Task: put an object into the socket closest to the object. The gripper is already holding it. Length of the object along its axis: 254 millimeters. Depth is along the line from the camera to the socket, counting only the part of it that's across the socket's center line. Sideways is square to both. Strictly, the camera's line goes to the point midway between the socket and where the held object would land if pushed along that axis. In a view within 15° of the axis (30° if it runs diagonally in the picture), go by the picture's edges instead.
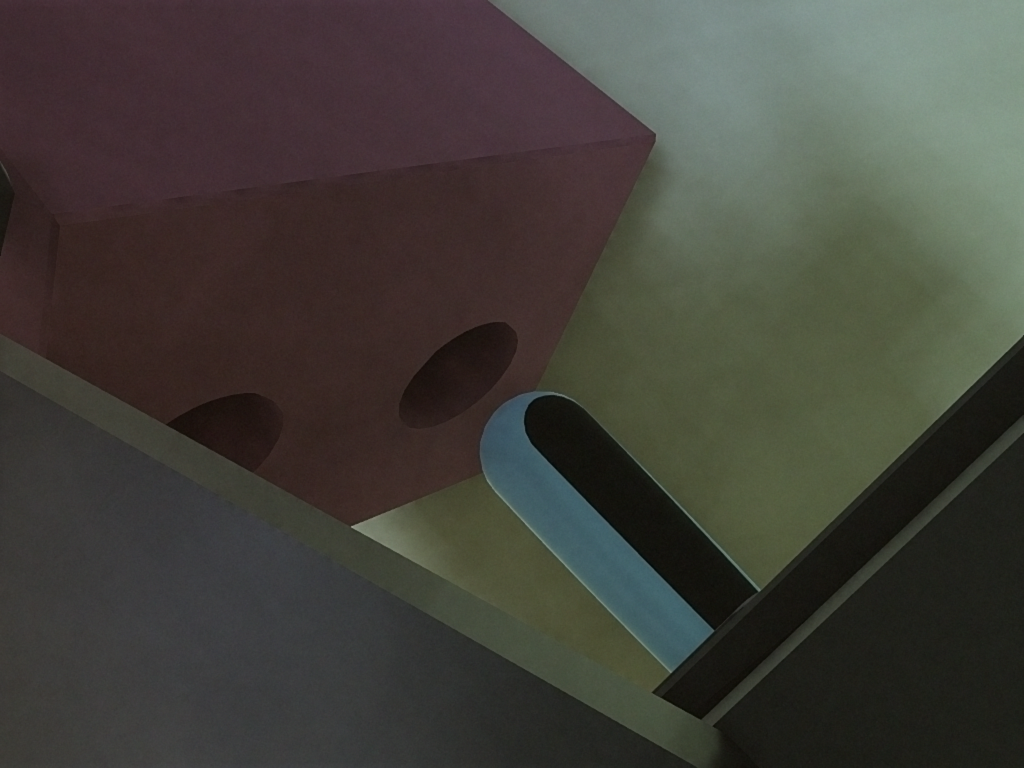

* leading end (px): [501, 408]
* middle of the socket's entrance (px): [460, 376]
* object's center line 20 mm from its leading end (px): [618, 532]
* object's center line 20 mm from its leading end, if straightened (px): [615, 528]
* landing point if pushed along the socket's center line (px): [471, 378]
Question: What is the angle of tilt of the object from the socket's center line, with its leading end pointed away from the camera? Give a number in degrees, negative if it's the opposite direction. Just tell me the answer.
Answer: -8.2
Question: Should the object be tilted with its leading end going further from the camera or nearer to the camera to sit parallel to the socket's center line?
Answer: further
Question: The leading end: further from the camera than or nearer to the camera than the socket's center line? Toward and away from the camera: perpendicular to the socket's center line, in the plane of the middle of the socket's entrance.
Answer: further
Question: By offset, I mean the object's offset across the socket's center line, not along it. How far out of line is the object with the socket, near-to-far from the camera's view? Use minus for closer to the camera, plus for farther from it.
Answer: +2 mm
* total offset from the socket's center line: 3 mm
